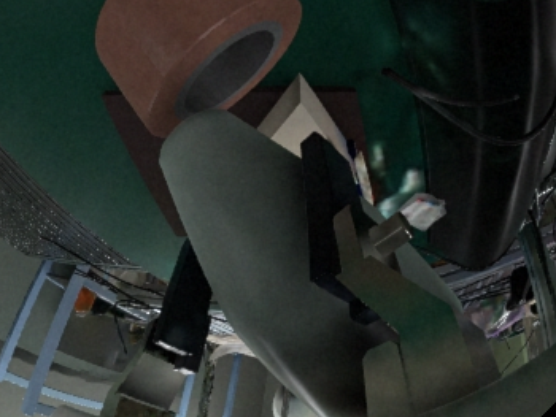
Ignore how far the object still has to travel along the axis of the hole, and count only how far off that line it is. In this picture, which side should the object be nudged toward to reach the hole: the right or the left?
It should be nudged toward the right.

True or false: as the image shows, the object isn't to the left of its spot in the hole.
False

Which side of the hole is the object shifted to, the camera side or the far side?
The camera side, 6.1 mm.

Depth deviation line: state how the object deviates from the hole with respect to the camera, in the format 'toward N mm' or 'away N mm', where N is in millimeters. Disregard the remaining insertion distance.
toward 6.1 mm

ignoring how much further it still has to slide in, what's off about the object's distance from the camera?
it's too close
